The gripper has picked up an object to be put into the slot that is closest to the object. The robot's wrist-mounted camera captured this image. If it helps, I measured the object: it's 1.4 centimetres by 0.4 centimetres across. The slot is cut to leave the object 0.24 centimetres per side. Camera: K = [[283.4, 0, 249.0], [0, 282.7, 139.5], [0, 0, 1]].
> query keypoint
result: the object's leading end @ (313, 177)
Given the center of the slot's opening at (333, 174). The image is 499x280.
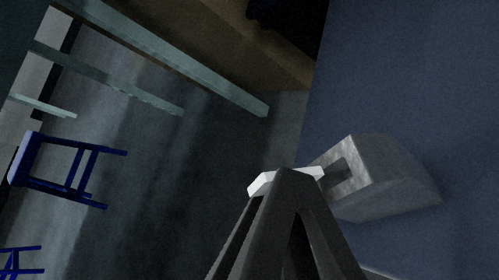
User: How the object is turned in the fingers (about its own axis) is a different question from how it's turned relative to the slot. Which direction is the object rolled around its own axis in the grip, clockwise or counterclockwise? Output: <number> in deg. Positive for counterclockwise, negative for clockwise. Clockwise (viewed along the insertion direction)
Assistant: 5
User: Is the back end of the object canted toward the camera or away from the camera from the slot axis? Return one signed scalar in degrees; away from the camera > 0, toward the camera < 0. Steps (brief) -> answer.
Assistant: If it were straight, the object would be seen about 49° from end-on
It's seen about 48° from end-on
Its back end leans 49 - 48 = 1° toward the camera, so its leading end points away from the camera
Answer: -1
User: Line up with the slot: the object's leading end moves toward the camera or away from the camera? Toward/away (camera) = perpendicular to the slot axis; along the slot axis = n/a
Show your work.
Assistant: Leading end at (313, 177), slot at (333, 174)
Gap along the axis ≈ 9.1 mm
Pushed straight in, it lands at (330, 175)
Its miss has a component of 3.1 px away from the camera
Scale that way ≈ 1.71 px/mm
Offset = 3.1 / 1.71 = 1.8 mm
Answer: toward
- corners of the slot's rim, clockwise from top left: (316, 173), (344, 155), (353, 176), (323, 192)
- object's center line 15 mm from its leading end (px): (284, 181)
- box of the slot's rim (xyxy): [316, 155, 353, 192]
